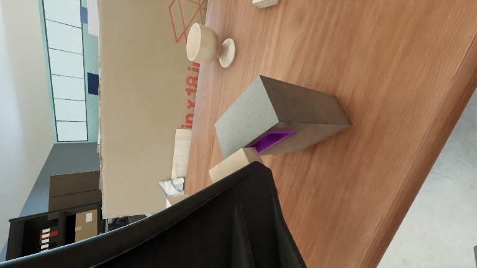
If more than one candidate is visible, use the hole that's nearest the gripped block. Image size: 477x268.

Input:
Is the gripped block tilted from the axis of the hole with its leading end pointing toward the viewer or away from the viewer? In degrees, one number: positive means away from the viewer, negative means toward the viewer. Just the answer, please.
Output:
-2

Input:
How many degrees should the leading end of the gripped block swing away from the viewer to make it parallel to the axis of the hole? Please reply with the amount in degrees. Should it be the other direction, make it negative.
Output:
2

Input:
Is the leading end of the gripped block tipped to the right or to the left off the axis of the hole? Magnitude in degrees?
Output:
left, 8 deg

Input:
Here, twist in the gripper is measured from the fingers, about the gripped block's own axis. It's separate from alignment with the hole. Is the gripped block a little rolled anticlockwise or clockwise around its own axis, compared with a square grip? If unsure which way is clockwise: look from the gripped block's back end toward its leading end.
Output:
clockwise

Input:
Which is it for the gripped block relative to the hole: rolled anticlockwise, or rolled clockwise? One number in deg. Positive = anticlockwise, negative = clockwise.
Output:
-16

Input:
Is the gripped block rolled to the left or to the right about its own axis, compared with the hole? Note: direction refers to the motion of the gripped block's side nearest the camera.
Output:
right

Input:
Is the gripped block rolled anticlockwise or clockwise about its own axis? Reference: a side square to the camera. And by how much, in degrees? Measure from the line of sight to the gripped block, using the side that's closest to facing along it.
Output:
anticlockwise, 36 deg

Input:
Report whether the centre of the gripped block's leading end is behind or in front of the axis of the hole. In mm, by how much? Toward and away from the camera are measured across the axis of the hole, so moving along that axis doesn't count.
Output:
Can't tell exactly from this view: probably between 8.0 mm in front and 3.0 mm behind. A closer look or another angle would help.

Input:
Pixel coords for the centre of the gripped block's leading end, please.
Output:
[231, 158]

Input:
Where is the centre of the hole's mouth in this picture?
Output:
[262, 145]

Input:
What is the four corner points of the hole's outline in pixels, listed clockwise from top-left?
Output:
[237, 155], [269, 133], [290, 133], [257, 153]

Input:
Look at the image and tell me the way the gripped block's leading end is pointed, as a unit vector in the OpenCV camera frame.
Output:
[-0.42, -0.85, 0.32]

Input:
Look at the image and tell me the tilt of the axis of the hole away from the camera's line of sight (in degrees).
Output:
75 deg

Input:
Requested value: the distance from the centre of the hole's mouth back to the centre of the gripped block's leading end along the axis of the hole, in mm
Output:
3.4 mm

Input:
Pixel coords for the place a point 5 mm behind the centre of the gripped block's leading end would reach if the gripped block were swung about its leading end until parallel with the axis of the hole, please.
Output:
[233, 166]

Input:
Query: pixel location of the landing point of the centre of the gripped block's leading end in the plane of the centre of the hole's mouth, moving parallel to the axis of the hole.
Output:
[229, 153]
